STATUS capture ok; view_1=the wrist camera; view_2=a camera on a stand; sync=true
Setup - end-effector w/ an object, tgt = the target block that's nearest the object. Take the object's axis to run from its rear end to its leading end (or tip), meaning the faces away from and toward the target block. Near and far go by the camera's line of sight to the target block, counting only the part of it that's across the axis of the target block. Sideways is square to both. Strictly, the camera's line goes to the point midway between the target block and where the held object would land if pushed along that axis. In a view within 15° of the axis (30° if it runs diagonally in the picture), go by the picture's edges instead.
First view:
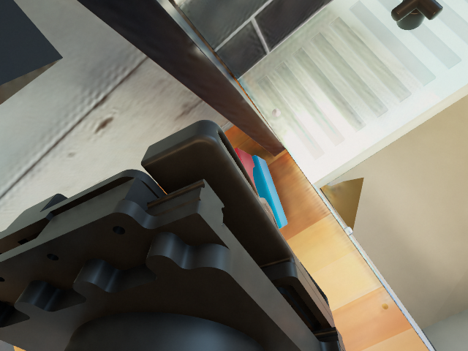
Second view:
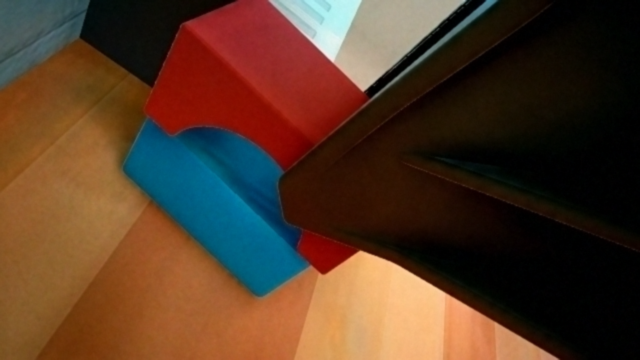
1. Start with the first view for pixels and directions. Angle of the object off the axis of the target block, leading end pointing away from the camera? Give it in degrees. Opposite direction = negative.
-1

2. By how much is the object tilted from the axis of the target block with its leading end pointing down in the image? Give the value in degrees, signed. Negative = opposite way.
1

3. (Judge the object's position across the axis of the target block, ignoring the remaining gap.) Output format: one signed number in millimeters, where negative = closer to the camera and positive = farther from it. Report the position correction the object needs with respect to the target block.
-2.1

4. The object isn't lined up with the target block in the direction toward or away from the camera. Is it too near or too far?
Too far

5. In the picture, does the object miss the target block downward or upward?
It misses downward in the picture.

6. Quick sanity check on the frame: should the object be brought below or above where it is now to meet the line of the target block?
Above

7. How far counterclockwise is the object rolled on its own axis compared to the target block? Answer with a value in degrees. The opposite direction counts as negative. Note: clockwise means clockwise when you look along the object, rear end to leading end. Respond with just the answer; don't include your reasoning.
1

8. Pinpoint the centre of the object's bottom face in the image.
(246, 199)

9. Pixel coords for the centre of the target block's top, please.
(250, 196)

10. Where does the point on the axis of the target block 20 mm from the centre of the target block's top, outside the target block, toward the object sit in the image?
(241, 196)

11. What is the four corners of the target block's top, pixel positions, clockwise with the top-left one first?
(221, 168), (256, 154), (281, 227), (244, 239)

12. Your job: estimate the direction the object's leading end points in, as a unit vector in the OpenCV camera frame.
[0.38, 0.10, 0.92]

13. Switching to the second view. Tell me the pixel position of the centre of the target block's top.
(262, 161)

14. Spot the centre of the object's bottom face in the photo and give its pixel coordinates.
(264, 165)

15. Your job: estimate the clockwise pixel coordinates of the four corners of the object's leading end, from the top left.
(140, 111), (214, 68), (363, 208), (322, 277)

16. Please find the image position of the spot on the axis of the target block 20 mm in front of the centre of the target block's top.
(301, 118)

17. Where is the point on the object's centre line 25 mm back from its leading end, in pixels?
(314, 109)

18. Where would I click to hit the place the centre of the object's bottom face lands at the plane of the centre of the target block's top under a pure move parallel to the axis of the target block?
(260, 169)

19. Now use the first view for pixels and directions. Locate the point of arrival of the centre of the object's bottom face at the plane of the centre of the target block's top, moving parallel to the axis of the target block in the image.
(247, 199)
